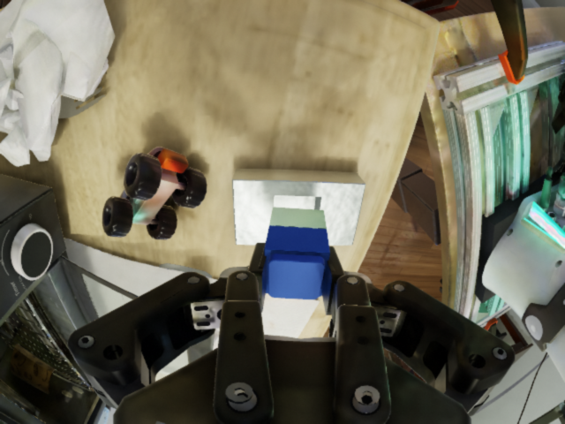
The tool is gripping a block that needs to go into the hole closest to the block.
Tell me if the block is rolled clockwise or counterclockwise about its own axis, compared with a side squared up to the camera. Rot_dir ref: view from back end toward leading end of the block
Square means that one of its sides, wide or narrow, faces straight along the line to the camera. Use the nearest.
Clockwise
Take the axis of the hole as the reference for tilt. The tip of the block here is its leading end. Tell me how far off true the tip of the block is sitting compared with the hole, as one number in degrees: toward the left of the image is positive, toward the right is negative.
-5.7°
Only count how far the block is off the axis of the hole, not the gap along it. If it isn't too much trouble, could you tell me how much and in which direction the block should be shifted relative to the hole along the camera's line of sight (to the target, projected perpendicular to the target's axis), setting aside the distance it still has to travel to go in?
3.3 mm away from the camera
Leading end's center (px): (296, 229)
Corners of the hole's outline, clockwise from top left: (274, 195), (321, 196), (316, 236), (272, 235)
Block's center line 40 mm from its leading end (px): (296, 273)
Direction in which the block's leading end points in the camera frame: [0.05, -0.50, 0.87]
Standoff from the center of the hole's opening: 21.6 mm
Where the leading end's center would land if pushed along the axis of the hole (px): (293, 213)
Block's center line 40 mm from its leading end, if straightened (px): (304, 272)
